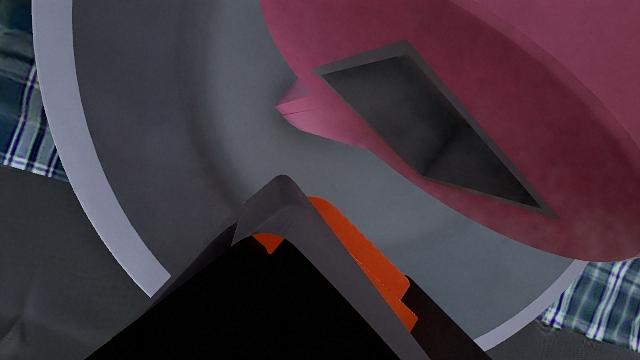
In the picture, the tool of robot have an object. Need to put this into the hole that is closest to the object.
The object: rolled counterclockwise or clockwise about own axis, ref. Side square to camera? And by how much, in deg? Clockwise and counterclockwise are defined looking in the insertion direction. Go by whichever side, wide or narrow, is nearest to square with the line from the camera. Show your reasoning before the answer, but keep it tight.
Across its leading end, its midline runs from (292, 193) to (375, 273)
Square to the camera, that would run from (285, 198) to (389, 274)
So it's rolled about 28° clockwise
Final answer: Clockwise, 28°
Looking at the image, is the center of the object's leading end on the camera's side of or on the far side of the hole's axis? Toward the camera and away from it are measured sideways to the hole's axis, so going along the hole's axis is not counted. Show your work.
Leading end at (336, 235), hole at (416, 133)
Gap along the axis ≈ 22.6 mm
Pushed straight in, it lands at (403, 151)
Its miss has a component of 22.7 px away from the camera
Scale that way ≈ 1.52 px/mm
Offset = 22.7 / 1.52 = 14.9 mm
Final answer: Far side
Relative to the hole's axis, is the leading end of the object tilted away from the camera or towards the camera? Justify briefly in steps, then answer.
If it were straight, the object would be seen about 90° from end-on
It's seen about 77° from end-on
Its rear end leans 90 - 77 = 13° towards the camera, so its leading end points away from the camera
Final answer: Away
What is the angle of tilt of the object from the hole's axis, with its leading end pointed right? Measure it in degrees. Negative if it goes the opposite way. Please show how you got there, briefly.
Leading end at (336, 235)
10 mm back along its center line: (307, 275)
If it were straight, that would be at (305, 274)
The difference has a component of 2.1 px right
At about 5.01 px/mm, that's 2.1 / 5.01 = 0.4 mm
Its rear end leans asin(0.4 / 10) = 2° that way, so its leading end points left
Final answer: -2
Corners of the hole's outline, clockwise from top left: (320, 75), (407, 53), (543, 209), (421, 175)
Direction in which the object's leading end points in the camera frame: [0.58, -0.75, 0.32]
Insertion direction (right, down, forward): [0.63, -0.78, 0.08]
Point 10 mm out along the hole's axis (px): (381, 177)
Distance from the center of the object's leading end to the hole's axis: 14.9 mm
